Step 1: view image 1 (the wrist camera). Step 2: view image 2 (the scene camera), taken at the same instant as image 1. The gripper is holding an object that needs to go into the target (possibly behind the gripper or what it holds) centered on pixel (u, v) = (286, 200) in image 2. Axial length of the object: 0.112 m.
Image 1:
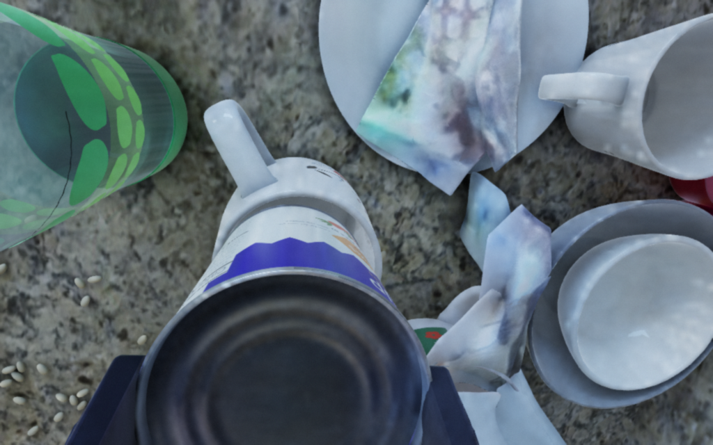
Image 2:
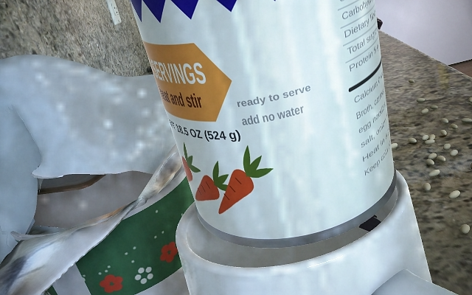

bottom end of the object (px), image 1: (291,277)
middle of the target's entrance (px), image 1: (299,272)
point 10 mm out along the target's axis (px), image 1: (300,280)
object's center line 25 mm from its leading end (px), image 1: (291,294)
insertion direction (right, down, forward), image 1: [-0.16, -0.28, 0.95]
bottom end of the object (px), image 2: (292,184)
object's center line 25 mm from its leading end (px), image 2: (279,125)
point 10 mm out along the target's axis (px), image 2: (280,177)
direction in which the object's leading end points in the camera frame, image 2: [0.23, 0.88, 0.42]
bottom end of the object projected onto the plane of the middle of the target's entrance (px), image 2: (296,197)
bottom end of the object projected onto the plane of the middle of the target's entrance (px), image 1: (291,272)
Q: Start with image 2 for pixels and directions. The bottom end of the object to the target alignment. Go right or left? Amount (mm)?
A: 3.9 mm left
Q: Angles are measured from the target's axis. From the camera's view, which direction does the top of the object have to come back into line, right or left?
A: Left
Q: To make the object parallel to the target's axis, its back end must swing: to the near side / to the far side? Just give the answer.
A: far side
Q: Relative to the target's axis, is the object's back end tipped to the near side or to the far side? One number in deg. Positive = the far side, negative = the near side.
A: -6
